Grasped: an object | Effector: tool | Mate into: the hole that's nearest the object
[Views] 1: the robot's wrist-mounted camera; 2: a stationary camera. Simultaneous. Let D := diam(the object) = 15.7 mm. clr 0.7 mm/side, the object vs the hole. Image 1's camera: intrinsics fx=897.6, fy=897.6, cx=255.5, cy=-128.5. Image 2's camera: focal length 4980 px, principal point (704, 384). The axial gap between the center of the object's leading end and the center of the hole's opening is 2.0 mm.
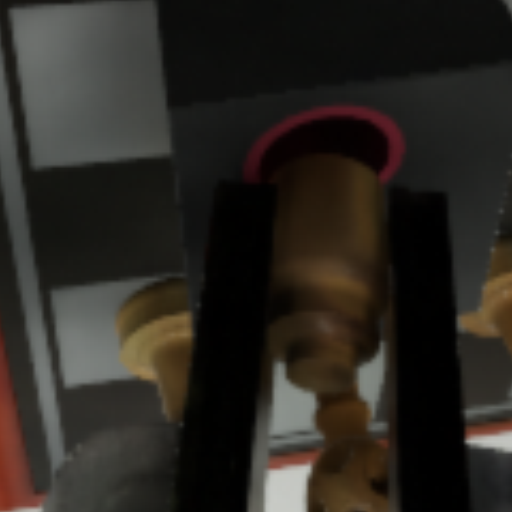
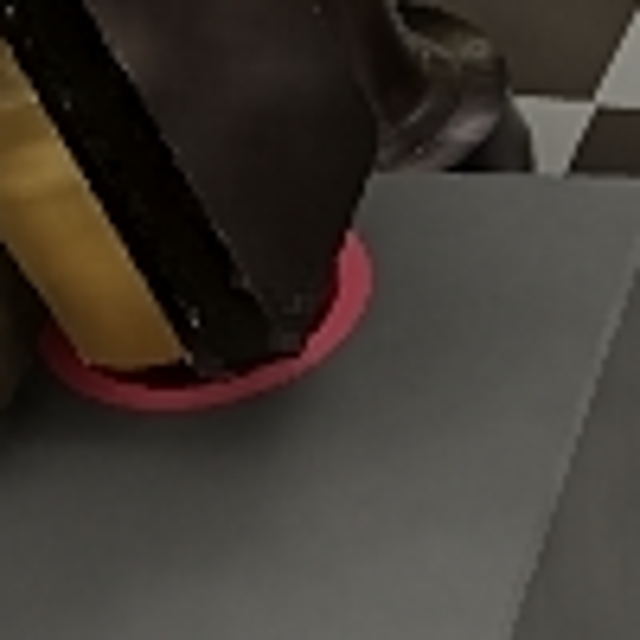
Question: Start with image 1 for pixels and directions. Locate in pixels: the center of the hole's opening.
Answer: (324, 162)

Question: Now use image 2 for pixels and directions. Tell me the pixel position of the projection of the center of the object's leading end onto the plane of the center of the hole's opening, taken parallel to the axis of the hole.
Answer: (190, 322)

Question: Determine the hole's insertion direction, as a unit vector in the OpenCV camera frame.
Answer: [0.13, 0.77, 0.63]

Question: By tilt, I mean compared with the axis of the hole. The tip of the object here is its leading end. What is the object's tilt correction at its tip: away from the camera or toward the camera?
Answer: The tip needs 5.6° away from the camera.

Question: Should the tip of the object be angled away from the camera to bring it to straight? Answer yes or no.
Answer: yes

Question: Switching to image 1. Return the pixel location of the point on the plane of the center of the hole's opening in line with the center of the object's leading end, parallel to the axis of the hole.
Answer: (322, 173)

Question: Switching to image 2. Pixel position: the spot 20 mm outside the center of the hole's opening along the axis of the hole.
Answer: (136, 34)

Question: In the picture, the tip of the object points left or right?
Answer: right

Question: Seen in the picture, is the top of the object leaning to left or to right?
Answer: left

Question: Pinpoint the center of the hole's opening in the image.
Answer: (202, 299)

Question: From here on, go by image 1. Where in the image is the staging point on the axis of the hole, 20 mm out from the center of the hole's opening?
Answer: (365, 313)

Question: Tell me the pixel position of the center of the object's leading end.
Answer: (326, 187)

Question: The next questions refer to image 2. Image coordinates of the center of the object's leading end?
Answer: (183, 296)

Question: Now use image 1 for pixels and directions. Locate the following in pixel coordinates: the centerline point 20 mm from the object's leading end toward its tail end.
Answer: (321, 345)

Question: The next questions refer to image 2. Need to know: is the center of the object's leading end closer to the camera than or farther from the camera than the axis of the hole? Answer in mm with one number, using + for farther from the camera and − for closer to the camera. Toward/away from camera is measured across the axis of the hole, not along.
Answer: -2
